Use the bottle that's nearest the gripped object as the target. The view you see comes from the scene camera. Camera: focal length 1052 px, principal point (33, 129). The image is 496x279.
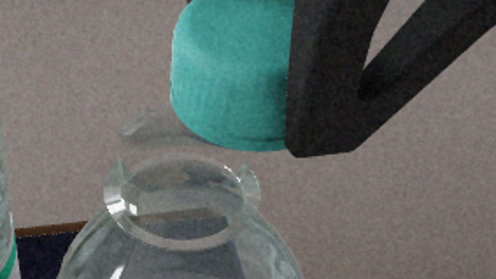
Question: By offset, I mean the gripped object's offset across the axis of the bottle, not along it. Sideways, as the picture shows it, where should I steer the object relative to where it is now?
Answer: Further left
